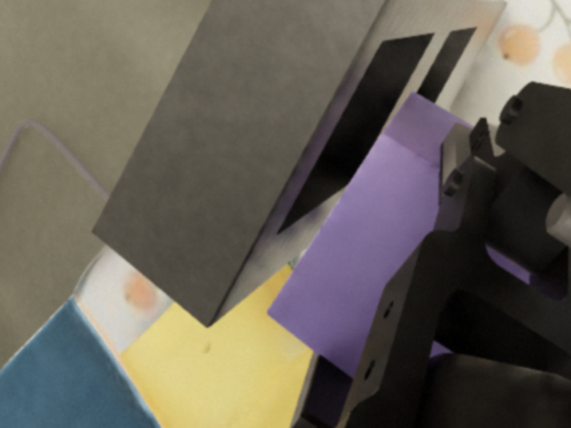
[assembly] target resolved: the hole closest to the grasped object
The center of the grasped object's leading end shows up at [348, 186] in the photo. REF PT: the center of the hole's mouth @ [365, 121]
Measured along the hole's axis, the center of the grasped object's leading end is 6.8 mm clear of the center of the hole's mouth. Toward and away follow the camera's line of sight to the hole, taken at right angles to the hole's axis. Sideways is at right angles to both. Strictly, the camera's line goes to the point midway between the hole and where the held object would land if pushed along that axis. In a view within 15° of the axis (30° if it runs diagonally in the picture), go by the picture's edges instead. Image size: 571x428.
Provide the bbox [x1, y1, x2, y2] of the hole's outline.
[275, 32, 435, 236]

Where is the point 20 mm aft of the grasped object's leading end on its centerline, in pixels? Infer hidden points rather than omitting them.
[412, 232]

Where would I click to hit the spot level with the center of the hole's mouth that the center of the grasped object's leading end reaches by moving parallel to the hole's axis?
[327, 172]

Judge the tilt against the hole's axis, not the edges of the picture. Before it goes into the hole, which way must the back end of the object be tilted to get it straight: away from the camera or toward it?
The back end must be tilted 9° toward the camera.

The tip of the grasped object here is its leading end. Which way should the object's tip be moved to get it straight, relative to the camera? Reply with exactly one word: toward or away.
away

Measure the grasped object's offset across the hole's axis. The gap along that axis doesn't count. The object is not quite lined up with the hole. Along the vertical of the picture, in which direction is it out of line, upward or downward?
Downward

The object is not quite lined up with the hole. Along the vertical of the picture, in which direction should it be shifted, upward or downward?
Upward
